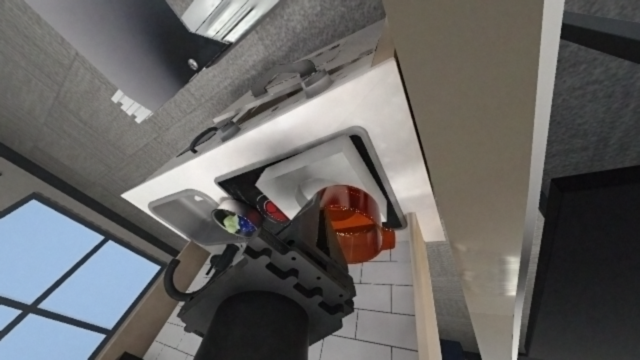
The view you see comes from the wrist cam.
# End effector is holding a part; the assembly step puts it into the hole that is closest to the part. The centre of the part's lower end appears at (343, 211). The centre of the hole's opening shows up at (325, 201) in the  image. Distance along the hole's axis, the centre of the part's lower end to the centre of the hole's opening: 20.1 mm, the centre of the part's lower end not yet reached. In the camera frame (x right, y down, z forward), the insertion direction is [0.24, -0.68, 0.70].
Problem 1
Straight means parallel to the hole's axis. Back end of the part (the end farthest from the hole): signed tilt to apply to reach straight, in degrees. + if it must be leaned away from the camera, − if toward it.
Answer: 8.4°
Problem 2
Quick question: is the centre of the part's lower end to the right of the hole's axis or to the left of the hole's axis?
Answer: Right
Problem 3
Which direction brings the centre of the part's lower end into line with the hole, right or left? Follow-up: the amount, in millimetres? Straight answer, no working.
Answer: Left, 23.8 mm
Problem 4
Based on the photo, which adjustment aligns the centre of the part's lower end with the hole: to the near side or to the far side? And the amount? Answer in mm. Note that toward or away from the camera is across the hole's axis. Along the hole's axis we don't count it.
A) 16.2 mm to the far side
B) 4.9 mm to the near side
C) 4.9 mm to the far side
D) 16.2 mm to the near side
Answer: A
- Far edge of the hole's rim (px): (322, 219)
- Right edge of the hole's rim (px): (357, 210)
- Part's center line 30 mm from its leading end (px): (340, 232)
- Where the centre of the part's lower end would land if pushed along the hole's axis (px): (346, 198)
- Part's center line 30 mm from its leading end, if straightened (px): (339, 234)
